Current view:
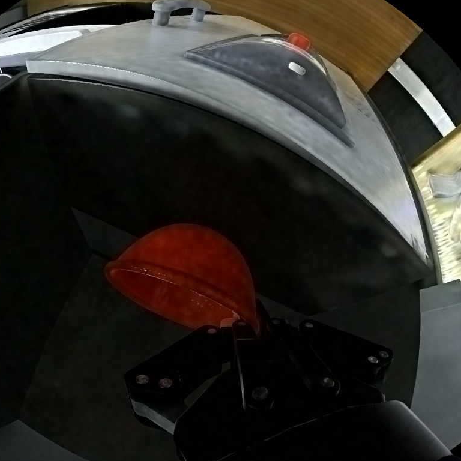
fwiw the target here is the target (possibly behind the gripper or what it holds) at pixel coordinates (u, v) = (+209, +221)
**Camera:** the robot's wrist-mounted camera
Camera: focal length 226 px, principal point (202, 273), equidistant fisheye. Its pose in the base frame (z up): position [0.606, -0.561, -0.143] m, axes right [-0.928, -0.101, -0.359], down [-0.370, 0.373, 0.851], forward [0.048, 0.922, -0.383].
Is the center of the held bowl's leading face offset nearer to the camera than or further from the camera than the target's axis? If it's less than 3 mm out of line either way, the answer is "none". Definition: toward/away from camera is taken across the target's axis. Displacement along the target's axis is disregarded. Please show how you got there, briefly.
Leading end at (203, 247), target at (209, 221)
Gap along the axis ≈ 4.2 mm
Pushed straight on, it lands at (205, 242)
Its miss has a component of 21.5 px further from the camera
Scale that way ≈ 0.75 px/mm
Offset = 21.5 / 0.75 = 28.7 mm
Answer: further
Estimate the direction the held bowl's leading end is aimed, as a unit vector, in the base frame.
[0.02, 0.00, -1.00]
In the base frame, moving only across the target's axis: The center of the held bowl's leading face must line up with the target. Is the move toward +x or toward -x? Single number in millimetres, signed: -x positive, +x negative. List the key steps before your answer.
Move to the right ≈ -3.5 mm, along [-0.99, 0.11, 0.00]
Move further from the camera ≈ -28.7 mm, along [0.11, 0.99, 0.00]
x: -3.5 × -0.99 + -28.7 × 0.11 = 0.3 mm
Answer: -0.3
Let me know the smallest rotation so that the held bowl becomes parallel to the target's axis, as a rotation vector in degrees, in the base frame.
[0, 1, 0]
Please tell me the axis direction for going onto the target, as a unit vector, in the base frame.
[0.00, 0.00, -1.00]
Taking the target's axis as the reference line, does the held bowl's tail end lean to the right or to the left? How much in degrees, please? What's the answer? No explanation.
right, 1 deg
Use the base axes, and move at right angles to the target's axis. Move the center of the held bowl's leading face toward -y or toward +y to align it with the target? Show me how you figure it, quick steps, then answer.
Move to the right ≈ -3.5 mm, along [-0.99, 0.11, 0.00]
Move further from the camera ≈ -28.7 mm, along [0.11, 0.99, 0.00]
y: -3.5 × 0.11 + -28.7 × 0.99 = -28.8 mm
Answer: -y
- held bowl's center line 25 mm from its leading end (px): (191, 275)
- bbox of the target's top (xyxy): [25, 77, 434, 316]
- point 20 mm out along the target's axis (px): (198, 245)
